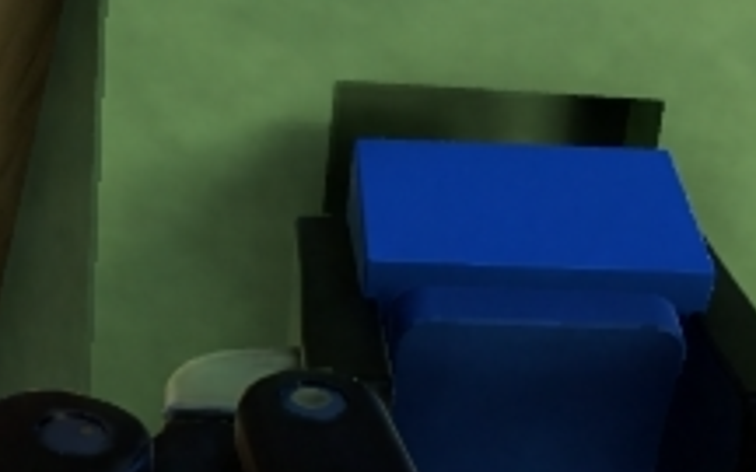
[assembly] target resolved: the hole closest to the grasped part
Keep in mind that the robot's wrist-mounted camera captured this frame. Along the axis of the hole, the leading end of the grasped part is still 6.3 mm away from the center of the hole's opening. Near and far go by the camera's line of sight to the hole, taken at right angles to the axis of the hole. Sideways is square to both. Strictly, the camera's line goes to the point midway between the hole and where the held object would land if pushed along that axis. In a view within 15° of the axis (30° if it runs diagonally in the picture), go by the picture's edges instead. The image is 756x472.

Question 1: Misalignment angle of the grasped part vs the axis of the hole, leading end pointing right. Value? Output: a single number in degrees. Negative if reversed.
+6
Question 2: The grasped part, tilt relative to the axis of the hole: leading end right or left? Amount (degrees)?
6 degrees right
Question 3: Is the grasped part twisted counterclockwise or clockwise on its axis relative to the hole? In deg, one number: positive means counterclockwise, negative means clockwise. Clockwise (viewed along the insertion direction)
+1
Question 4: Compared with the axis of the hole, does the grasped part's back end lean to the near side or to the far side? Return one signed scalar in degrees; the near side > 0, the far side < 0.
-13
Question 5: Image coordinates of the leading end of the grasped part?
[491, 265]
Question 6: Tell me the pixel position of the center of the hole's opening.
[481, 242]
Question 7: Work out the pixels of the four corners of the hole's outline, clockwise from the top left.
[334, 79], [665, 100], [617, 394], [307, 375]
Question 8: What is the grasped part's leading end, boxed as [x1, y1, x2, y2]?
[330, 137, 669, 381]
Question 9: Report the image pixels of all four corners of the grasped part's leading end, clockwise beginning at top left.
[354, 137], [669, 148], [615, 381], [330, 371]
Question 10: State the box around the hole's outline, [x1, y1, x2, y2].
[307, 79, 665, 394]
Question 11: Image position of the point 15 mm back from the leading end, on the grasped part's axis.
[511, 363]
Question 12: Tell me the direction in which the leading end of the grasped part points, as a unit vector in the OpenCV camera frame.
[0.01, -0.54, 0.84]
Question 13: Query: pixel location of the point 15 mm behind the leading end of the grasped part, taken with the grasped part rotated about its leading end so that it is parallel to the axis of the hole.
[515, 332]
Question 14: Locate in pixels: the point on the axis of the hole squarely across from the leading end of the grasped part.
[489, 266]
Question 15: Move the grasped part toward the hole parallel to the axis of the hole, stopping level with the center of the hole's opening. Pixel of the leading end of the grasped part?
[482, 241]
